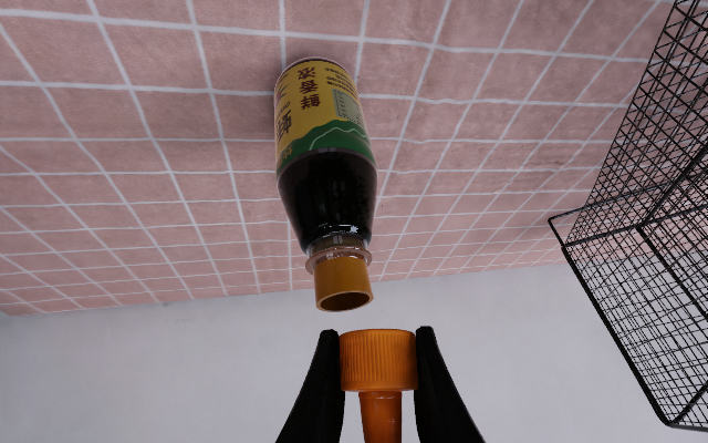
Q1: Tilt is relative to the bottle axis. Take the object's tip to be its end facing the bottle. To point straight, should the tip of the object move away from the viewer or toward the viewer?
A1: away

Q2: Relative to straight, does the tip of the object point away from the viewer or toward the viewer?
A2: toward

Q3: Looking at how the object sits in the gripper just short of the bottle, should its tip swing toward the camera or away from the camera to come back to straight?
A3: Its tip should swing 3° away from the camera.

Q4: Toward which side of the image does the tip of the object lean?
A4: Right

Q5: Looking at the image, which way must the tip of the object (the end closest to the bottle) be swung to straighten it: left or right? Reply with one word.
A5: left

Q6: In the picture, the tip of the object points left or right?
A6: right

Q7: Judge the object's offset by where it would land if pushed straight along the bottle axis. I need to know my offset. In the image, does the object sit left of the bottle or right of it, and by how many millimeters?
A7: Right of it, 11 mm
